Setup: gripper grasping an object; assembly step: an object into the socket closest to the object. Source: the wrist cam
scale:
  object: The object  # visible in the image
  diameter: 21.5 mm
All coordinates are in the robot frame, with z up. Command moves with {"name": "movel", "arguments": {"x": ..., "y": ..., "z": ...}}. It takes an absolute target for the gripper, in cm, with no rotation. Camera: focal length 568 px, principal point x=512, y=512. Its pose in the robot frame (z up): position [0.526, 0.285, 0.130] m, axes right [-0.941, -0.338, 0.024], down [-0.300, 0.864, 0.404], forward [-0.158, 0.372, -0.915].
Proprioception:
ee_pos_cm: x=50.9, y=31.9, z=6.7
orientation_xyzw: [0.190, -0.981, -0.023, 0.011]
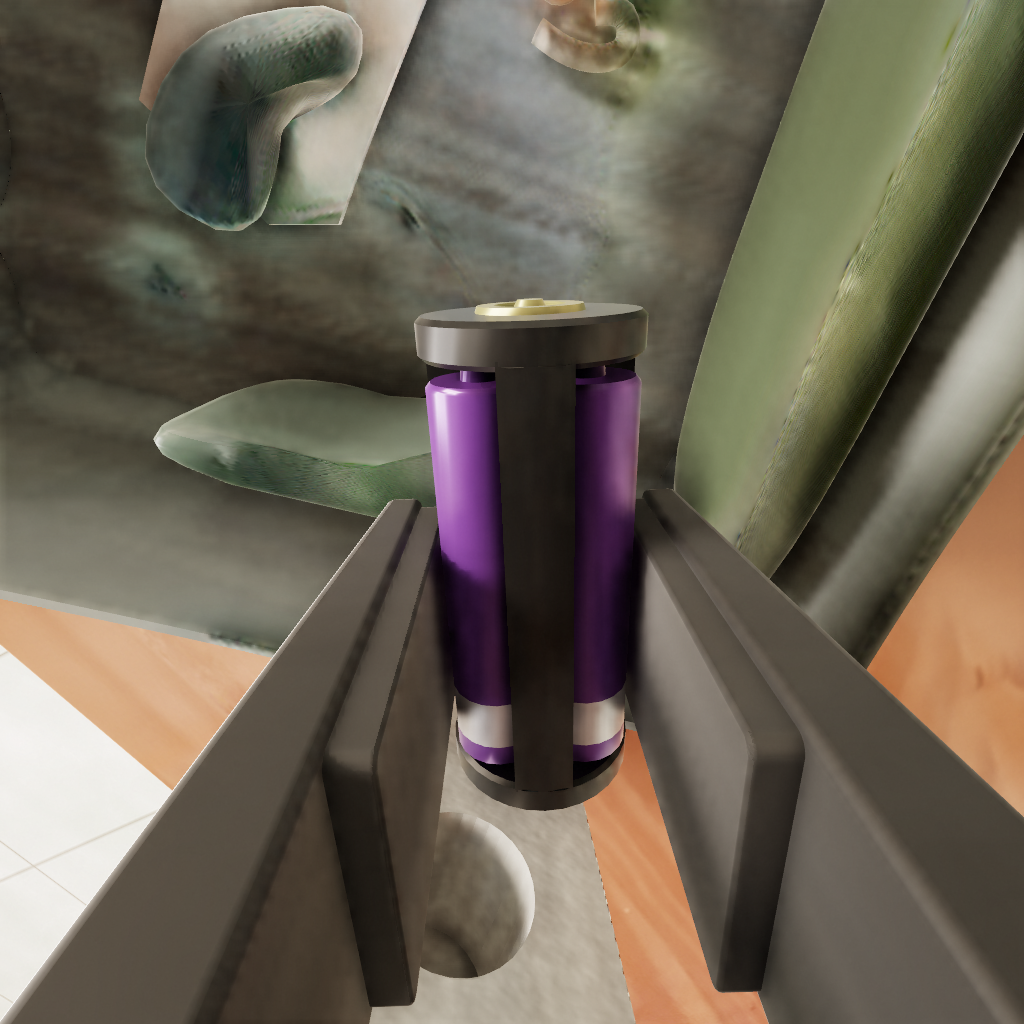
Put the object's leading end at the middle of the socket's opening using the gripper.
{"name": "movel", "arguments": {"x": 51.0, "y": 35.1, "z": 6.6}}
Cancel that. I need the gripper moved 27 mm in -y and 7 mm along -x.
{"name": "movel", "arguments": {"x": 50.2, "y": 29.2, "z": 6.7}}
